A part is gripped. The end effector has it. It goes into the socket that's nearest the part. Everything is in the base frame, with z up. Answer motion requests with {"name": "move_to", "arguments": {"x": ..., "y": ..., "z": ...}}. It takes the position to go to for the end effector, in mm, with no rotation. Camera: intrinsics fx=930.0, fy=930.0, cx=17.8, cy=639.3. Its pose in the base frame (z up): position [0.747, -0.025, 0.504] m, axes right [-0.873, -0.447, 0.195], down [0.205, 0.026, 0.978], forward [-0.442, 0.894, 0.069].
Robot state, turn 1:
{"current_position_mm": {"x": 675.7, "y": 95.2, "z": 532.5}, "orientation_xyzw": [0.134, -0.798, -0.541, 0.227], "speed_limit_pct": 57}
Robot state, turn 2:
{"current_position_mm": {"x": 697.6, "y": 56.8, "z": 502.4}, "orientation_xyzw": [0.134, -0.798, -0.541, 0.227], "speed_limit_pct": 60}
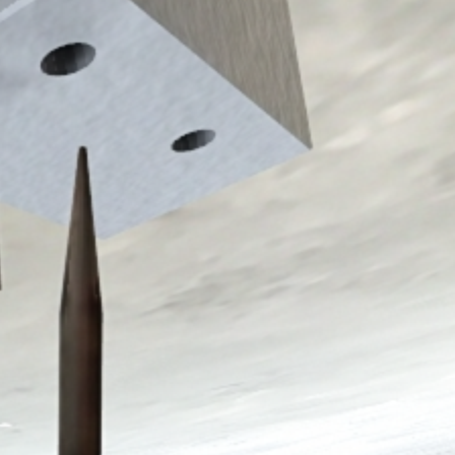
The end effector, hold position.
{"name": "move_to", "arguments": {"x": 697.6, "y": 56.8, "z": 502.4}}
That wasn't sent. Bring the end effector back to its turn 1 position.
{"name": "move_to", "arguments": {"x": 675.7, "y": 95.2, "z": 532.5}}
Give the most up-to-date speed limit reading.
60%
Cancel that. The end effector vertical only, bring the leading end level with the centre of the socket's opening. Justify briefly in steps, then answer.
Now at {"x": 697.6, "y": 56.8, "z": 502.4}
Move by {"x": 0.0, "y": 0.0, "z": -6.8}
x: 697.6 + 0.0 = 697.6
y: 56.8 + 0.0 = 56.8
z: 502.4 - 6.8 = 495.6
Answer: {"name": "move_to", "arguments": {"x": 697.6, "y": 56.8, "z": 495.6}}
